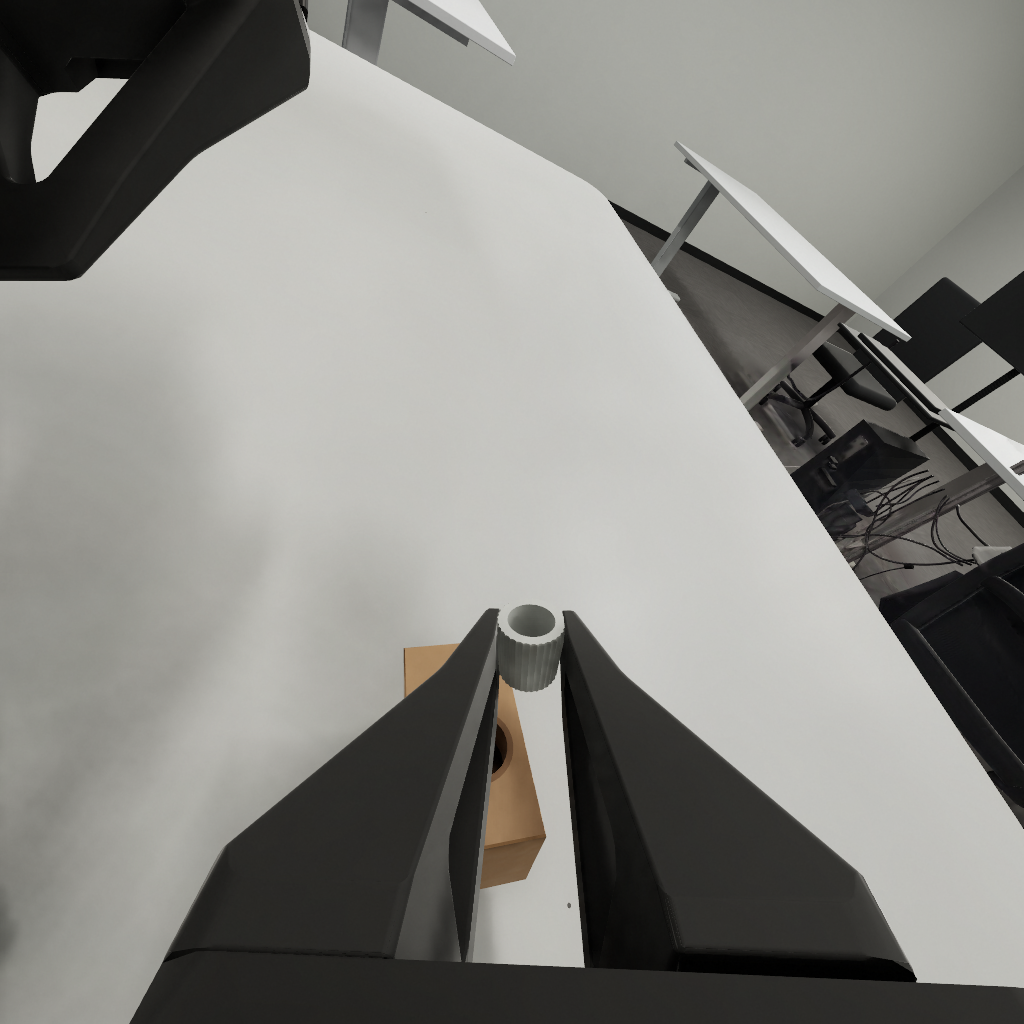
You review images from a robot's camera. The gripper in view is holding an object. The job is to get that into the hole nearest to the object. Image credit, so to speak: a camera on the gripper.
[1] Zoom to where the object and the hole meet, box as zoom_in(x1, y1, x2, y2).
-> zoom_in(380, 520, 660, 800)
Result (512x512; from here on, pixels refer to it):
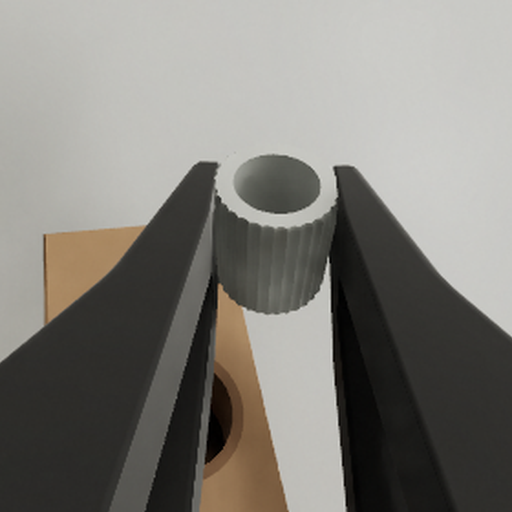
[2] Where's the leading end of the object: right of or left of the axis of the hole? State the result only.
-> right
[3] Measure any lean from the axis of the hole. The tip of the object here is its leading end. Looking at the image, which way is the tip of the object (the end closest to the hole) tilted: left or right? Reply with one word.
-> right
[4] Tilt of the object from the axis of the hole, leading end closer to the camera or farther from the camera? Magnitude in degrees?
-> closer, 7.7 degrees
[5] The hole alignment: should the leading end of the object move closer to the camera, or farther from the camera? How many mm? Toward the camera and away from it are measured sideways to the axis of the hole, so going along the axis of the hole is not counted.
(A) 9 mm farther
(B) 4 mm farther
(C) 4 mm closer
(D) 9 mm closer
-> D
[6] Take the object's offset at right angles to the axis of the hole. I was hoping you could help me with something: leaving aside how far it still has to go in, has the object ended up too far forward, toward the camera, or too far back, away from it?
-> back
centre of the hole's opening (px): (175, 412)
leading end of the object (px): (269, 275)
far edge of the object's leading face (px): (277, 237)
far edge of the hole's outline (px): (189, 358)
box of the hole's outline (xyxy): [117, 357, 232, 473]
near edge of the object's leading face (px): (260, 318)
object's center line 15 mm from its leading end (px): (276, 189)
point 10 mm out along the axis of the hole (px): (182, 376)
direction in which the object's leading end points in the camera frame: [-0.04, 0.88, 0.47]
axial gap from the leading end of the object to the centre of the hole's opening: 24 mm
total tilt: 10.4 degrees
